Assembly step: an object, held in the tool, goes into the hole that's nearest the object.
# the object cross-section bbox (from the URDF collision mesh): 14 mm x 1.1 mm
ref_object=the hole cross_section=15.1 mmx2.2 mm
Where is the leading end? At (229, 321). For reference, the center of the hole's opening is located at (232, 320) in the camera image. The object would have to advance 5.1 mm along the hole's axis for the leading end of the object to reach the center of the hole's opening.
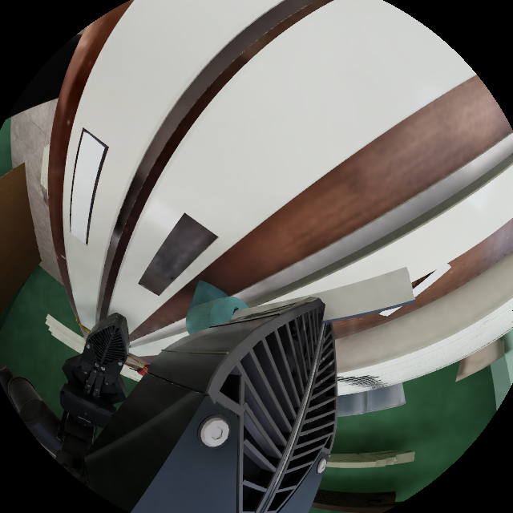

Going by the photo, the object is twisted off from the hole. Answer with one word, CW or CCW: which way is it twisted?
CW
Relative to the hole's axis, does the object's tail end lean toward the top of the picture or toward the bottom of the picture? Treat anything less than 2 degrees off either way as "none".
none
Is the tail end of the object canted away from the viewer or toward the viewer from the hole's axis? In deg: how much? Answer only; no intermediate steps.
Away, 8 degrees
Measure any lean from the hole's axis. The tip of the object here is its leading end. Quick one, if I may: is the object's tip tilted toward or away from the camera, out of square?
Toward
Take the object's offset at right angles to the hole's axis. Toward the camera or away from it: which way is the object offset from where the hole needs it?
Toward
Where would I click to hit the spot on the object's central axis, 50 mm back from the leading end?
(331, 304)
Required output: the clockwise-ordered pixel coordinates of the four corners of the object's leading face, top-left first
(235, 310), (237, 311), (222, 333), (220, 331)
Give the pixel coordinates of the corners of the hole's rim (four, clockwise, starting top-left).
(235, 306), (238, 308), (230, 335), (226, 333)
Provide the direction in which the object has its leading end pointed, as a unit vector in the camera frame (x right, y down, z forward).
[-0.72, 0.31, 0.63]
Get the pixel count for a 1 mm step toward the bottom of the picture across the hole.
2.0
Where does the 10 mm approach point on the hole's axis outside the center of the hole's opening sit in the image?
(244, 319)
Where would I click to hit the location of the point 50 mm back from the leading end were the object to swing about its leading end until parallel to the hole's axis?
(321, 307)
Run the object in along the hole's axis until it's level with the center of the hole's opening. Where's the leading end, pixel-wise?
(224, 321)
